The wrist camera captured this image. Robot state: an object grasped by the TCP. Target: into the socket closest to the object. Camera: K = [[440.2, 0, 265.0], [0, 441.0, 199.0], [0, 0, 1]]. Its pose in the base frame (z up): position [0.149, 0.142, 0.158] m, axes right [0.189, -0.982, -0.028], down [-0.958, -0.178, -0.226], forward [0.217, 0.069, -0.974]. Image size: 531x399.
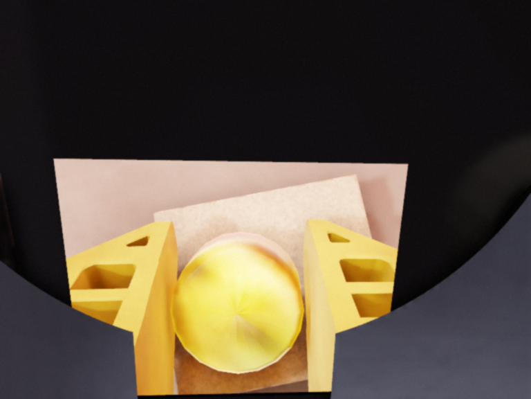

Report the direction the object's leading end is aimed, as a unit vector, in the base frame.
[0.34, 0.07, -0.94]
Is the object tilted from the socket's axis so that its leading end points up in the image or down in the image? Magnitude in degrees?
Up, 20 deg
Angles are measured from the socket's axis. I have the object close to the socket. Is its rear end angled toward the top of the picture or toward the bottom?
Bottom
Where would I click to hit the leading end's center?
(241, 289)
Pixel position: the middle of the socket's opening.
(244, 289)
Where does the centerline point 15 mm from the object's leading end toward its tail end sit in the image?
(236, 310)
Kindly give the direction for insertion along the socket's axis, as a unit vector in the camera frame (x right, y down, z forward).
[0.03, 0.23, 0.97]
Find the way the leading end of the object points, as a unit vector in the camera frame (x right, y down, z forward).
[0.02, -0.13, 0.99]
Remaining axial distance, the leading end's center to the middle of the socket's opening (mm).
Can't tell exactly from nearly end-on: probably 0 to 12 mm. A side view would settle it.
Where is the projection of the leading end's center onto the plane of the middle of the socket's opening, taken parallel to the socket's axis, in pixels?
(243, 289)
